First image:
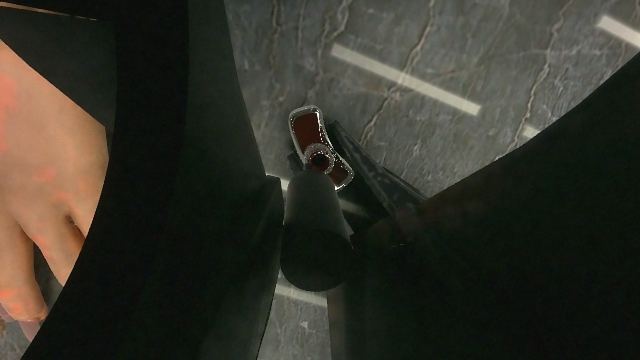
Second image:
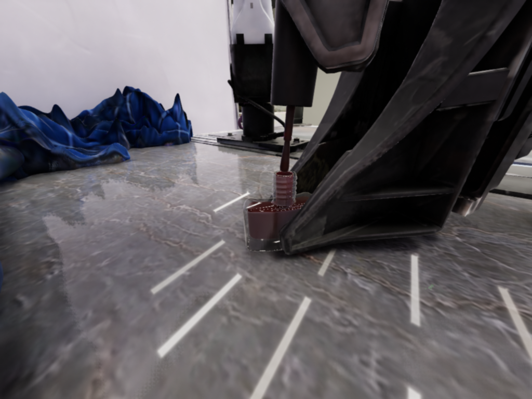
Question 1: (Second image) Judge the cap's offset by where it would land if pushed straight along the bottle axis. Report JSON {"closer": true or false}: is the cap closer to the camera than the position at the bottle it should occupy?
{"closer": true}

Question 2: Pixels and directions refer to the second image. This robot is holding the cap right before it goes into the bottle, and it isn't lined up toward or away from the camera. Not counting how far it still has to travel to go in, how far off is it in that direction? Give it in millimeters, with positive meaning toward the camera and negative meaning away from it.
+4.6 mm

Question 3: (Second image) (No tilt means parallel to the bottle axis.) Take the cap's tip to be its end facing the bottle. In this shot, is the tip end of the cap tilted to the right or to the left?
It's tilted to the left.

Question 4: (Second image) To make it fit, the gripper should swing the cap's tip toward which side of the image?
Right
